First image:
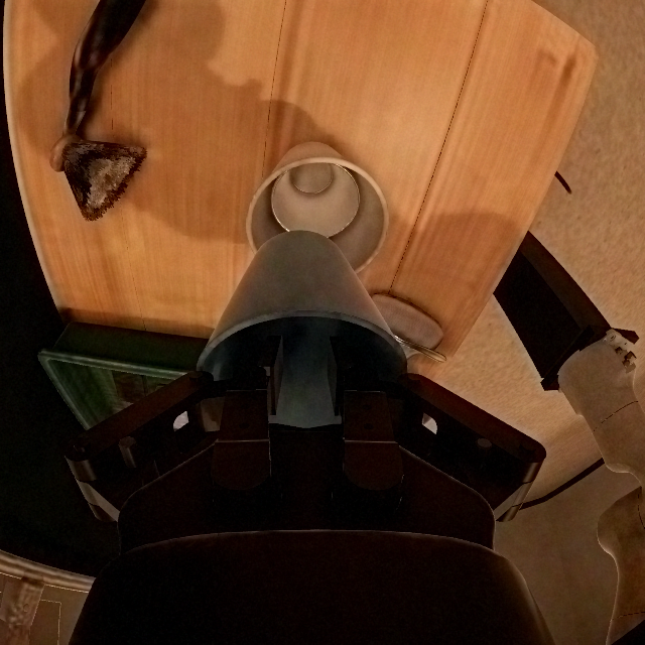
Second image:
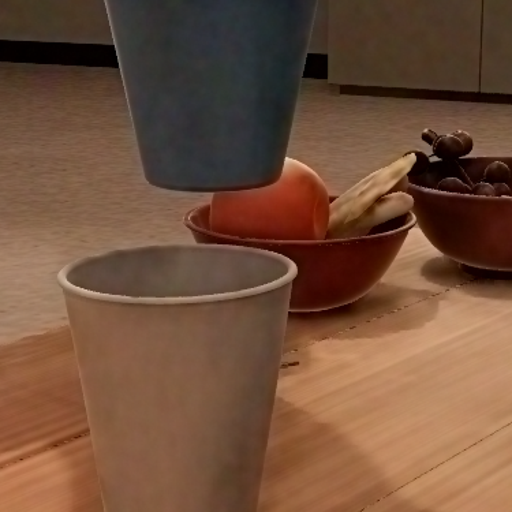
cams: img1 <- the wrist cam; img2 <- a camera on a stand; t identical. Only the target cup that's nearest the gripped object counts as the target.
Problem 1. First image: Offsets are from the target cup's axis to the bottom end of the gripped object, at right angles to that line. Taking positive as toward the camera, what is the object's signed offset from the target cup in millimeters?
-5.9 mm
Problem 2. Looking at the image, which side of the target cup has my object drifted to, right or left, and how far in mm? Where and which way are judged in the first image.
Left, 12.9 mm
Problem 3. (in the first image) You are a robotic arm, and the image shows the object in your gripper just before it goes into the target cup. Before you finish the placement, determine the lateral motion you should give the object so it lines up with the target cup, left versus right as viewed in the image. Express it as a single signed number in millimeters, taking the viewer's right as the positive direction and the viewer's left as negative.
+12.9 mm
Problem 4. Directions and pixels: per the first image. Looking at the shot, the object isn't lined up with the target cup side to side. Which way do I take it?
Right
